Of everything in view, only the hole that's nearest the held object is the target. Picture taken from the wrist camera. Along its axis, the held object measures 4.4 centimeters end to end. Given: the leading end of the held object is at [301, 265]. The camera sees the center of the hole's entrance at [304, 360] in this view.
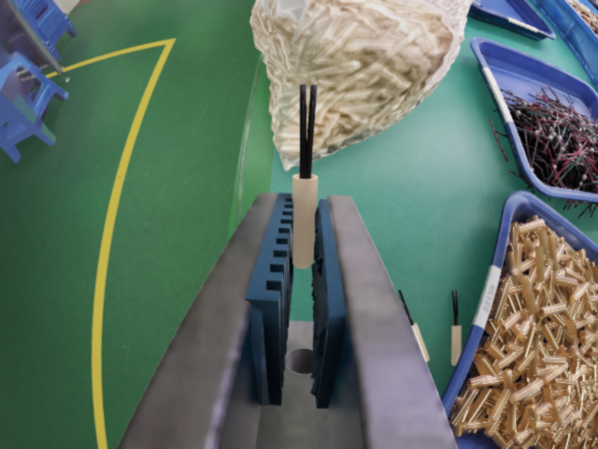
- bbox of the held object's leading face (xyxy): [290, 259, 312, 270]
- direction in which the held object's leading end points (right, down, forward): [-0.03, 0.92, 0.39]
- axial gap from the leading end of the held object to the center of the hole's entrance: 31 mm
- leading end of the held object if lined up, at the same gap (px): [310, 269]
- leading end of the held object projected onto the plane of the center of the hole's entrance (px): [296, 355]

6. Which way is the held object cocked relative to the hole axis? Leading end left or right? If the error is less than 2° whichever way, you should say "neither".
neither

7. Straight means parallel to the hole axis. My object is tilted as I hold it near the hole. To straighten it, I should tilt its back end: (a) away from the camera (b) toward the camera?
a

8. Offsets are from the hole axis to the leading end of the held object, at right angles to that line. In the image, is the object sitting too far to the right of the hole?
No

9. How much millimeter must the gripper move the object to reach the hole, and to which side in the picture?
2 mm to the right

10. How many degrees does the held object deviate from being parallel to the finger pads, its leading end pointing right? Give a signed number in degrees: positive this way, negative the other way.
0.0

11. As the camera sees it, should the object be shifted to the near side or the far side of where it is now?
the near side

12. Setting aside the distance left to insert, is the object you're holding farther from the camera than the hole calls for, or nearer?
Farther
